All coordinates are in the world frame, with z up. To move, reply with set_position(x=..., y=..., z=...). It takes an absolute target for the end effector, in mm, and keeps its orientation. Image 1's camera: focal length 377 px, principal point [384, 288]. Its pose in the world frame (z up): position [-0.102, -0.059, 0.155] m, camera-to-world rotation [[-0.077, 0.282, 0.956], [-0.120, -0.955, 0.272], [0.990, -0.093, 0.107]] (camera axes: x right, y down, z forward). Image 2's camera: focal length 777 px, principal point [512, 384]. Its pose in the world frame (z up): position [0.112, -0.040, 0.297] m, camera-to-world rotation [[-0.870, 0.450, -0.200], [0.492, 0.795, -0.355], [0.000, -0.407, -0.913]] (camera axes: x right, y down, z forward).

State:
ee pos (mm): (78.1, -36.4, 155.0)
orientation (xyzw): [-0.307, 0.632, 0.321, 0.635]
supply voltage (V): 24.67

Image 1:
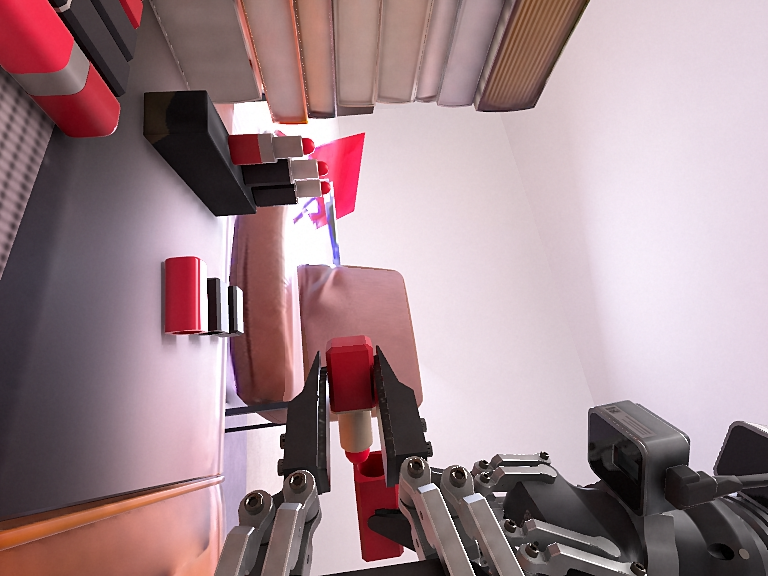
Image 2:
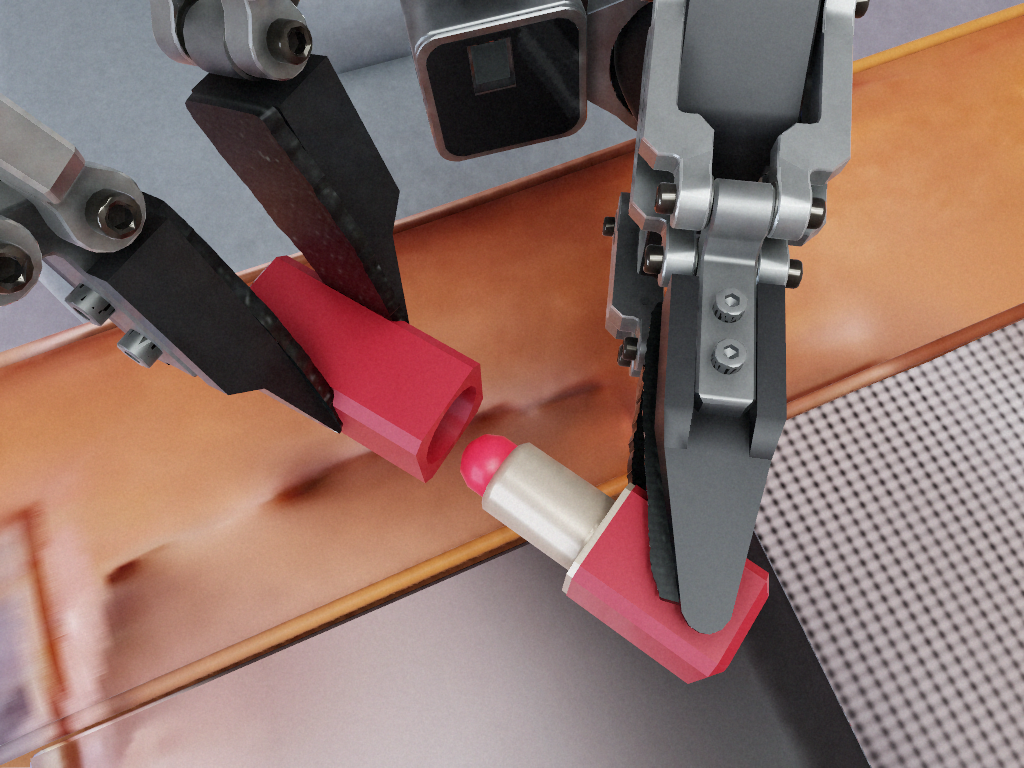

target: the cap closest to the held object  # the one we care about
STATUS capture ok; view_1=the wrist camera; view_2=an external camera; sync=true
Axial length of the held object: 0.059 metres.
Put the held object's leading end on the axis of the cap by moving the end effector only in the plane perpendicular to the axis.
set_position(x=77.8, y=-36.6, z=162.6)
